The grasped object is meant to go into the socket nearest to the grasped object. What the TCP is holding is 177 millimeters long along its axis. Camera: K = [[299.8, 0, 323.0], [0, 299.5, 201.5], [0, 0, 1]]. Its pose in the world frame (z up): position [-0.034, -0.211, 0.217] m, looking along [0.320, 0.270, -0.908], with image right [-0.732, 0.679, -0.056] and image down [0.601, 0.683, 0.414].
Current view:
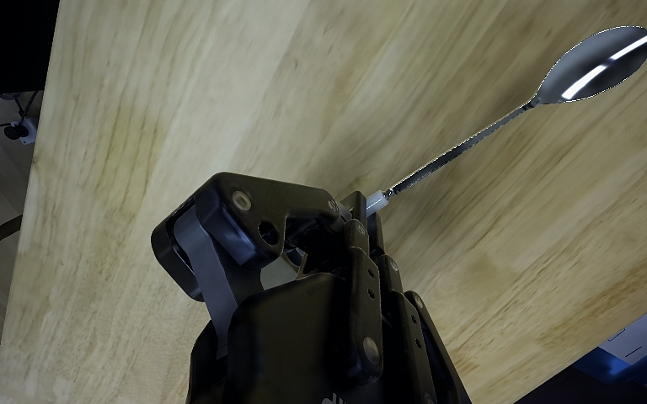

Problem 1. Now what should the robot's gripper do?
Tilt the grasped object's back end 5° up in the image, pivoting on its leading end. Move the grasped object 5.5 mm closer to the camera. Then push it straight in.

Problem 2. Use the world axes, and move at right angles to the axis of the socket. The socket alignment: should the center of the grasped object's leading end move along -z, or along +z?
+z

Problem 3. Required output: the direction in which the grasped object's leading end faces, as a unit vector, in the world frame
[1.00, -0.08, -0.05]

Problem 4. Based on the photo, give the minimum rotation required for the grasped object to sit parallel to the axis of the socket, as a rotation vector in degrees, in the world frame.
[0, -3, 4]

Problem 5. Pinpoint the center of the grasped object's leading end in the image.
(298, 251)

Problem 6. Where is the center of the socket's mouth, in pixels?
(293, 255)

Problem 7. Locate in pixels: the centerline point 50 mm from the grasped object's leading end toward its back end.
(367, 207)

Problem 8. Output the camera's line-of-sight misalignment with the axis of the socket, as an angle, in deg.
61°

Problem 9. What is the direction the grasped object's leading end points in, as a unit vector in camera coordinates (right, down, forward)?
[-0.78, 0.53, 0.34]

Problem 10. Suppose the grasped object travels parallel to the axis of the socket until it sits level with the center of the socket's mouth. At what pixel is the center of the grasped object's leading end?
(297, 252)

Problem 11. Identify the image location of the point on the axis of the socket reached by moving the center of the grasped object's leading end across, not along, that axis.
(295, 254)

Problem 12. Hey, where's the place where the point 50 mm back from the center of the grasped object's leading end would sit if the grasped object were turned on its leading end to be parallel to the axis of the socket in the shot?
(363, 200)

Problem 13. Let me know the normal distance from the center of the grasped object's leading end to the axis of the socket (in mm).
5.6 mm
